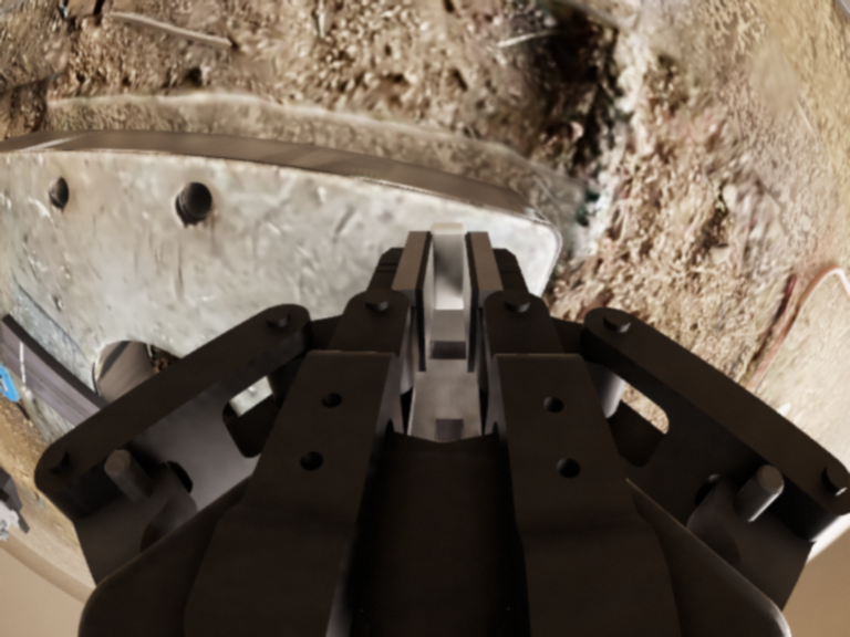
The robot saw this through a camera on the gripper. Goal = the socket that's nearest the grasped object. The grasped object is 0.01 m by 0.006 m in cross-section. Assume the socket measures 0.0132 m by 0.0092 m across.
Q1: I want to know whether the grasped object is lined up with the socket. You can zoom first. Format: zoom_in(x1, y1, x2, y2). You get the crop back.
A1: zoom_in(370, 200, 570, 400)
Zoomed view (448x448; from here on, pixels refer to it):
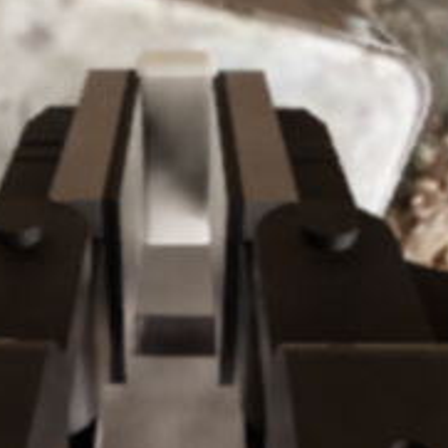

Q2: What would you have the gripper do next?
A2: Tilt the grasped object's back end 8° to the far side, pivoting on its leading end. Shift the grasped object 8.9 mm to the near side. Then slide it straight in.

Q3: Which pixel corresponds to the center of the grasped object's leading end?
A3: [176, 235]

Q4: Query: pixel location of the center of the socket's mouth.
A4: [179, 335]

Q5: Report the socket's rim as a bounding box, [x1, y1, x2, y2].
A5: [131, 316, 228, 355]

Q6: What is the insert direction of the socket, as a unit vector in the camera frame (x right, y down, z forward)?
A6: [0.03, 0.85, 0.53]

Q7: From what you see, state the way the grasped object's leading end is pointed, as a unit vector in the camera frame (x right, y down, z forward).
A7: [0.04, 0.77, 0.64]

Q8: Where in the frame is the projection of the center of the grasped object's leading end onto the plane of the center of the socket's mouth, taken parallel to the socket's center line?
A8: [176, 299]

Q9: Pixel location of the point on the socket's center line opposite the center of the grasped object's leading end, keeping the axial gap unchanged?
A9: [180, 269]

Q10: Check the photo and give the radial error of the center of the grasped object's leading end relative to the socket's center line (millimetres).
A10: 8.9 mm
